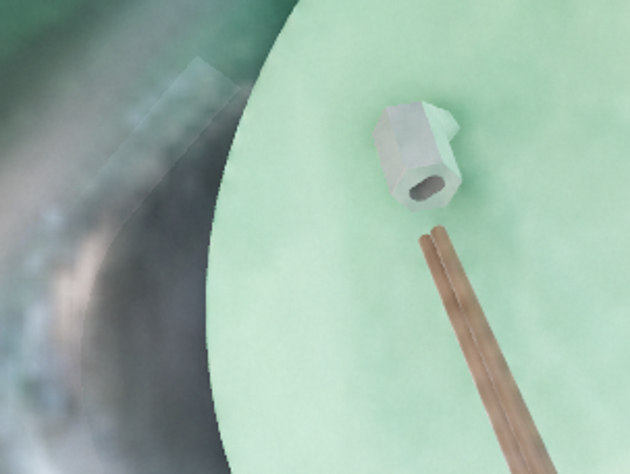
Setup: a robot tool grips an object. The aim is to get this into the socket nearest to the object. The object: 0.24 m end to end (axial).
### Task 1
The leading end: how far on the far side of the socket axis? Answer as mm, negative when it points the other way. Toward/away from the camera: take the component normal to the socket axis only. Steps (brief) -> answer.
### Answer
Leading end at [431, 234], socket at [427, 188]
Gap along the axis ≈ 17.8 mm
Pushed straight in, it lands at [414, 182]
Its miss has a component of 9.2 px to the near side
Scale that way ≈ 2.75 px/mm
Offset = 9.2 / 2.75 = 3.3 mm
So: -3.3

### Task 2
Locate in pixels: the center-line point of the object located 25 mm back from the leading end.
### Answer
[464, 311]

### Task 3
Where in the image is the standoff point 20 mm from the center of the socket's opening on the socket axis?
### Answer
[446, 246]
